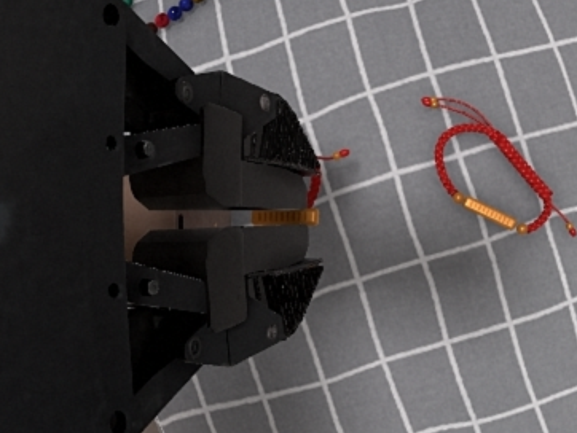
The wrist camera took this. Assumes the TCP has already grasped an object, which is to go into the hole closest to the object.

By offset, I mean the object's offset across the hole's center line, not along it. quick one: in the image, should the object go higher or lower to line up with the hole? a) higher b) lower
b
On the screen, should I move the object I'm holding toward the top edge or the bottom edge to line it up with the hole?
bottom
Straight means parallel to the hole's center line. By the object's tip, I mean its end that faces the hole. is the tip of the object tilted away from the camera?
yes
